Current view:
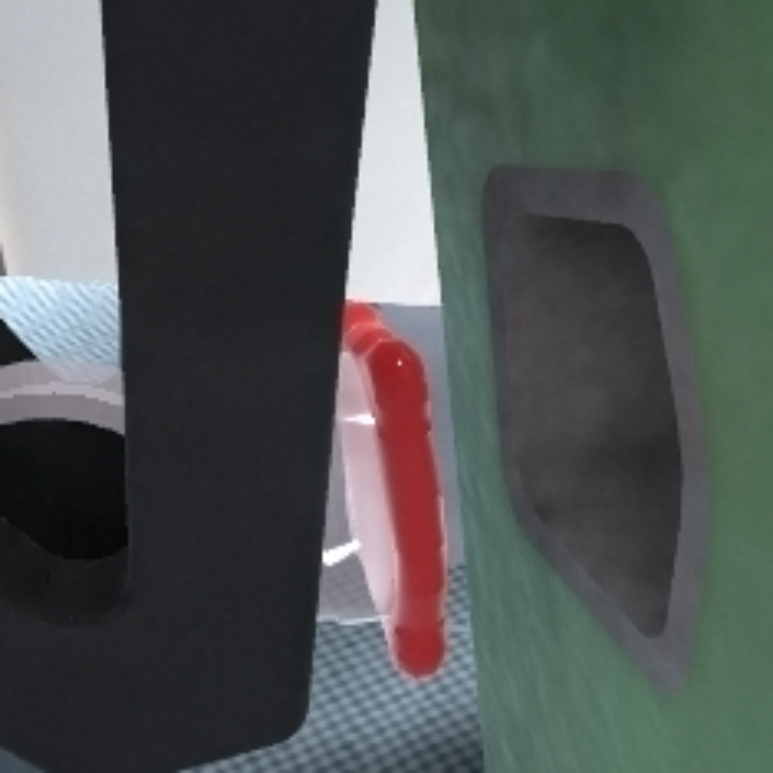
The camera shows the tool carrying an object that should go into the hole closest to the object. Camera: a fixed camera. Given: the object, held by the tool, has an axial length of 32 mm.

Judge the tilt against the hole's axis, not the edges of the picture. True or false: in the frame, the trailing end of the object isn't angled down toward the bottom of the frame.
True
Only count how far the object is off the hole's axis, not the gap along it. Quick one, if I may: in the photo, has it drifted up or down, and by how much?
Down, 1.7 mm
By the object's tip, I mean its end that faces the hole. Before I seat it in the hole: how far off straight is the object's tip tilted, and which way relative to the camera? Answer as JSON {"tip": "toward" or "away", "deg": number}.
{"tip": "toward", "deg": 7}
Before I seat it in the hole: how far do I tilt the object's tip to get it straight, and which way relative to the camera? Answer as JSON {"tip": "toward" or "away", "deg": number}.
{"tip": "away", "deg": 7}
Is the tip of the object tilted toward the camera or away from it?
toward
